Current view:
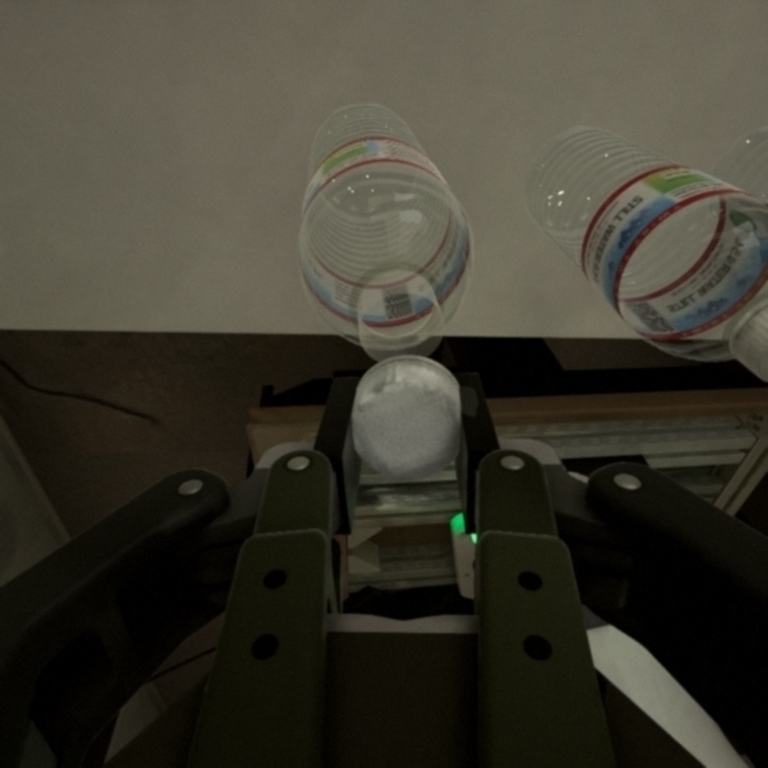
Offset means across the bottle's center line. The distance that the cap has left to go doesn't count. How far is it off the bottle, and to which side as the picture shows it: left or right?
2.2 mm to the left
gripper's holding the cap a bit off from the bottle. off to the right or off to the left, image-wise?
to the left
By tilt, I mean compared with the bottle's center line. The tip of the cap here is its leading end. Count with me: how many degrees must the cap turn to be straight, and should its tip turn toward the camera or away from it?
14 degrees, toward the camera.
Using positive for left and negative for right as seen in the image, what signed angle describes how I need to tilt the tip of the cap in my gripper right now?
7°
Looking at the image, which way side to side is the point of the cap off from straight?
Right
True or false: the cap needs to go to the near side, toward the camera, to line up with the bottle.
True
